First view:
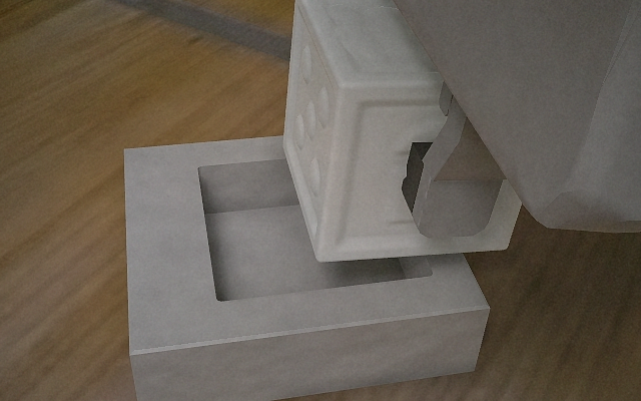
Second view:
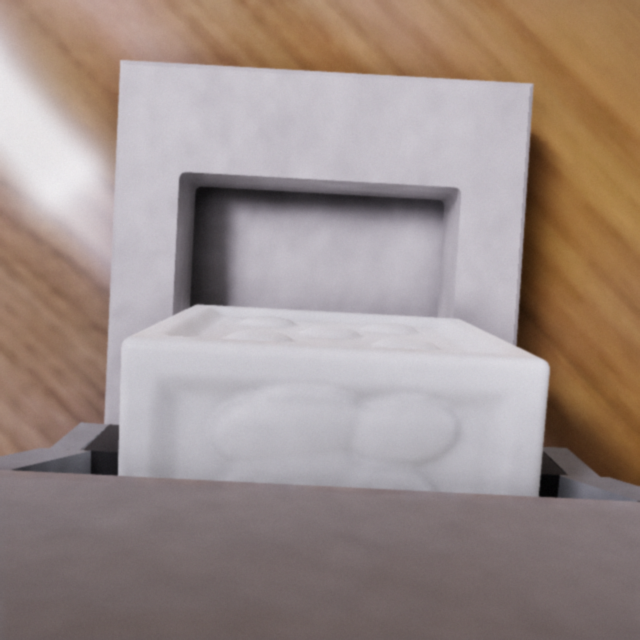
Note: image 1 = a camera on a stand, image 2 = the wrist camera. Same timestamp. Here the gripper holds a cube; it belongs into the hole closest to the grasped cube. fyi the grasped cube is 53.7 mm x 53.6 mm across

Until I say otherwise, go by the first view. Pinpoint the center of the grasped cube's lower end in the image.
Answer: (388, 195)

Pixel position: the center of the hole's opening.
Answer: (307, 217)

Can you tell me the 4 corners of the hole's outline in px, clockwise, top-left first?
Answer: (197, 166), (378, 150), (434, 275), (216, 302)

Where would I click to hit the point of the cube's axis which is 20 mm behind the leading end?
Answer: (399, 138)

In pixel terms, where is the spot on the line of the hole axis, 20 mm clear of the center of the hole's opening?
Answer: (309, 160)

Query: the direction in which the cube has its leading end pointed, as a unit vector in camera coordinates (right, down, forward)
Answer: [-0.10, 0.78, 0.61]

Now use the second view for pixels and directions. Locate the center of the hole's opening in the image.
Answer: (312, 321)

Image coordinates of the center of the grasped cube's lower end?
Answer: (320, 443)

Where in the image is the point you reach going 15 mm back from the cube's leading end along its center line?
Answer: (321, 466)

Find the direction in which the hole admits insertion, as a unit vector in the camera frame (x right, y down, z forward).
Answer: [0.00, -0.04, 1.00]

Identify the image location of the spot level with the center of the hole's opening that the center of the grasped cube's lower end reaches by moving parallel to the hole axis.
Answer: (320, 441)

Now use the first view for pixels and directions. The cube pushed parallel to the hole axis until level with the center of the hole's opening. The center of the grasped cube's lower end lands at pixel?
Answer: (387, 202)

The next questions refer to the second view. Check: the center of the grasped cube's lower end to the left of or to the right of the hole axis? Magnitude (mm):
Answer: right, 1.6 mm

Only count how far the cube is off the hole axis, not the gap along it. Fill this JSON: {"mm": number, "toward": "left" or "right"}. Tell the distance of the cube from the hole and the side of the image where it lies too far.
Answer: {"mm": 1.6, "toward": "right"}

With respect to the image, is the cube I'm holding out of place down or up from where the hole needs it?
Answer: down

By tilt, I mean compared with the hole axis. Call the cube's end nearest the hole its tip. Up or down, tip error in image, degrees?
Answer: Up 3.6°

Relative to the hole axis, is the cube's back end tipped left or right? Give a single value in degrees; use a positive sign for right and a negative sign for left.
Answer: 0.4

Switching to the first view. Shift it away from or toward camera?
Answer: Toward

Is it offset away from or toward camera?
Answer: Away
